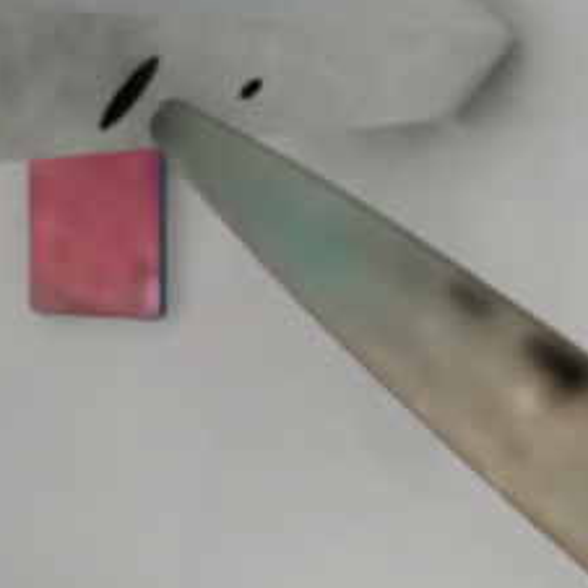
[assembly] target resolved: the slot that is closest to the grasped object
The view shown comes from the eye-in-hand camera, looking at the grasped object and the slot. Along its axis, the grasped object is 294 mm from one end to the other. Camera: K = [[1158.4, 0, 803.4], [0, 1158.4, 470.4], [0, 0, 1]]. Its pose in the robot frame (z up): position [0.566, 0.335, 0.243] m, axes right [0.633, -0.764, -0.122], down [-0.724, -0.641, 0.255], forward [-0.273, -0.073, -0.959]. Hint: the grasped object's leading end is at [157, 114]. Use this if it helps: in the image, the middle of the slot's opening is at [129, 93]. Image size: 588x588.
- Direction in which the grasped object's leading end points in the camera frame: [-0.77, -0.63, -0.10]
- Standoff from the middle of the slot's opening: 3 mm
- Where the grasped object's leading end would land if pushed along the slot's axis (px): [139, 96]
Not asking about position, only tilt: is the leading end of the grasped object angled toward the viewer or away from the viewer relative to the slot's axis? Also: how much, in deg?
Away, 0.8 degrees
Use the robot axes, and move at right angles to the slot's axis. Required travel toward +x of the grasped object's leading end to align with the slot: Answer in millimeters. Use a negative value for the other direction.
0
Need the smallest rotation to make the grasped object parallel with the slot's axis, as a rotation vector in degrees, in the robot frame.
[-2, 0, -6]
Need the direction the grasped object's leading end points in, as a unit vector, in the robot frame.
[0.00, 1.00, 0.03]
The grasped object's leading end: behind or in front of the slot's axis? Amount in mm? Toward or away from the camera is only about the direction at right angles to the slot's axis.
Behind, 2 mm
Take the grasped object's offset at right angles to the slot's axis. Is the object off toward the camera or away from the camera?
away from the camera
